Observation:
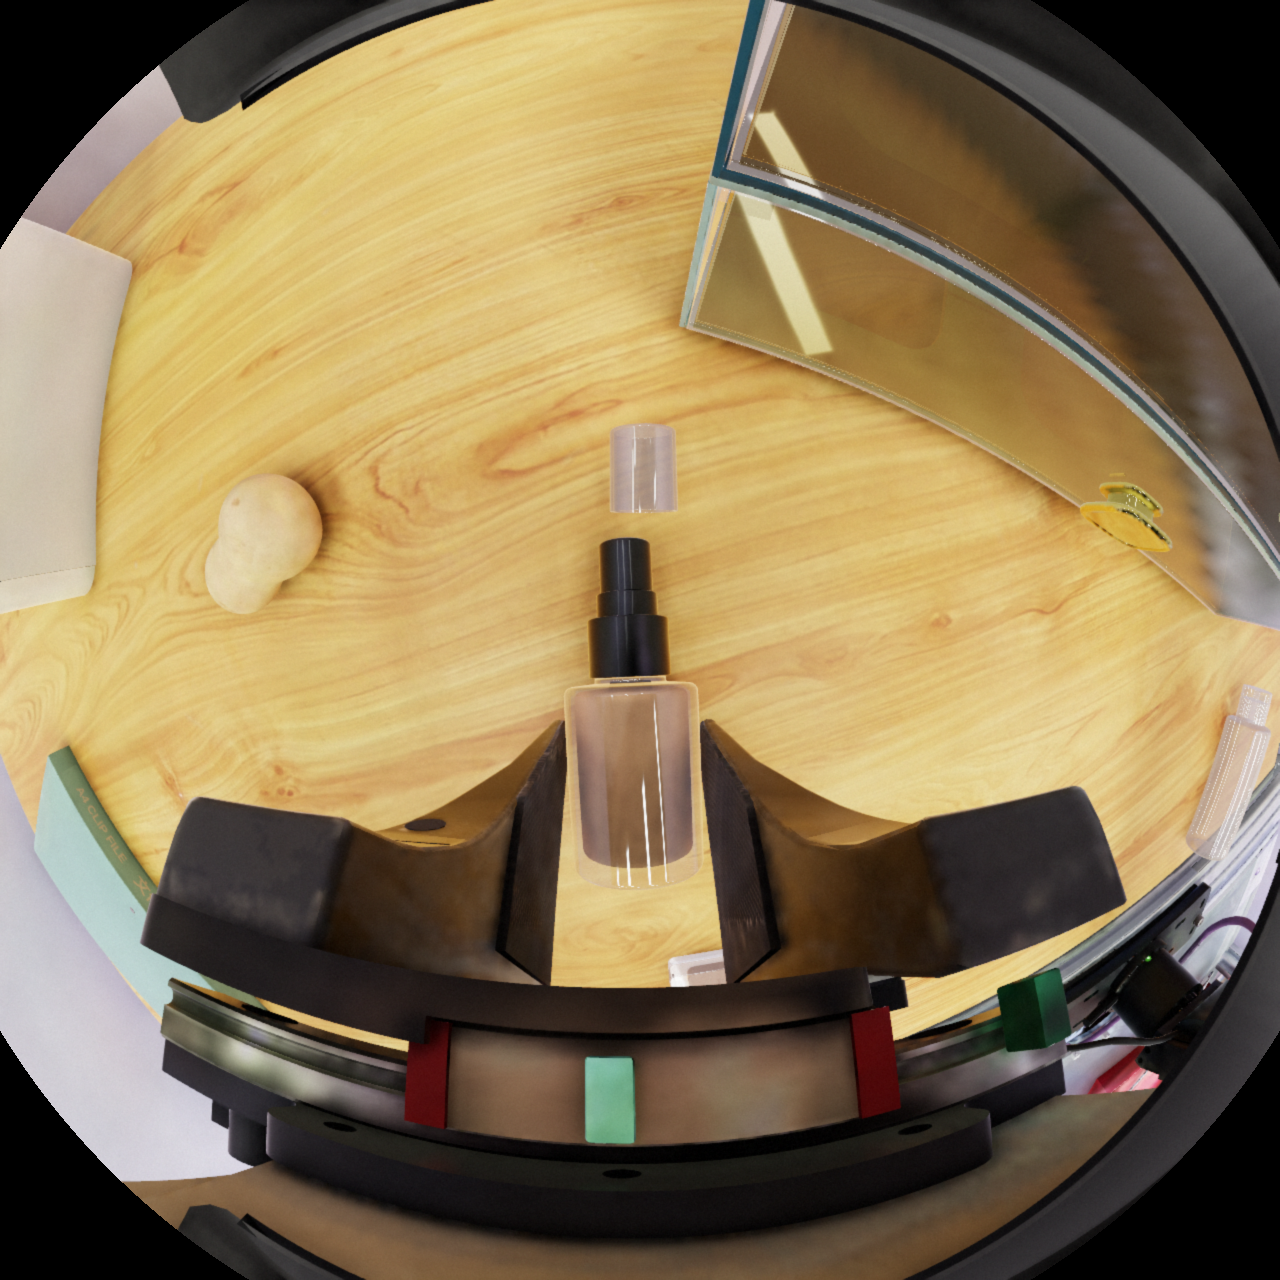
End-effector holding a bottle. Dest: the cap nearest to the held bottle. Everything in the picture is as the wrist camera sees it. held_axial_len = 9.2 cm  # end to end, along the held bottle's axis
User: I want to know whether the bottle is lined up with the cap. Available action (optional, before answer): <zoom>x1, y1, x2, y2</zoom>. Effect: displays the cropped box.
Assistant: <zoom>520, 450, 780, 710</zoom>
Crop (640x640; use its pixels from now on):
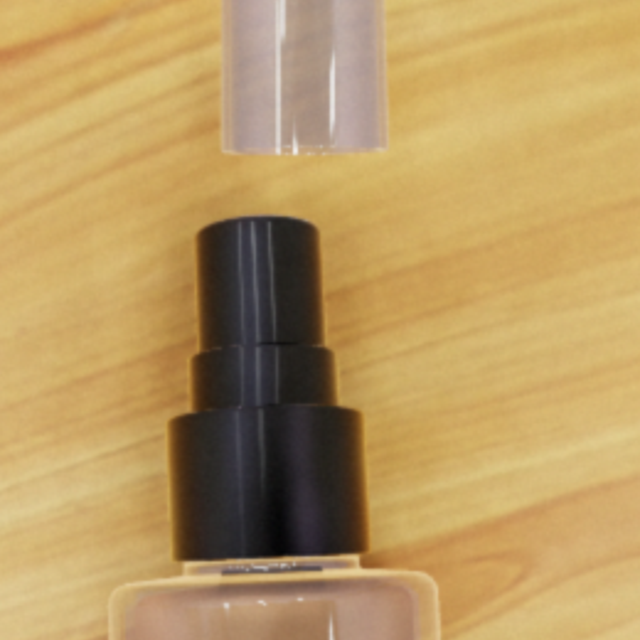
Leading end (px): (257, 230)
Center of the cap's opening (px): (304, 151)
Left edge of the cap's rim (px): (227, 152)
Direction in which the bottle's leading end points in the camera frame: [-0.04, -1.00, 0.07]
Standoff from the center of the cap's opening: 9 mm
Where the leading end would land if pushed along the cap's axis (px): (256, 151)
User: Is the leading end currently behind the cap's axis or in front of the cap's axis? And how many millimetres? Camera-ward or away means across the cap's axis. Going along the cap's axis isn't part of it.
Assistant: Can't tell exactly from this view: somewhere between 8 mm in front and 16 mm behind. A closer look or another angle would help.
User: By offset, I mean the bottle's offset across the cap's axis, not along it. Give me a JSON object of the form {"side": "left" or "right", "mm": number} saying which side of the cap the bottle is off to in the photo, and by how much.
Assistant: {"side": "left", "mm": 6}
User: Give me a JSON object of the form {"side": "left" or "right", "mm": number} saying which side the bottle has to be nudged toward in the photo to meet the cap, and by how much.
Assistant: {"side": "right", "mm": 6}
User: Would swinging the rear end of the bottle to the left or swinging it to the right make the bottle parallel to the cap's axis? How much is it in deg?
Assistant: Left, 2 degrees
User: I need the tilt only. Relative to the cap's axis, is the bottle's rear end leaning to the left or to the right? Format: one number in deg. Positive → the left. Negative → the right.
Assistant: -2
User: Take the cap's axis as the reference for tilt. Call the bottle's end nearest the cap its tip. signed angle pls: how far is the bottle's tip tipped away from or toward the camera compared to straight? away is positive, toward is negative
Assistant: +16°
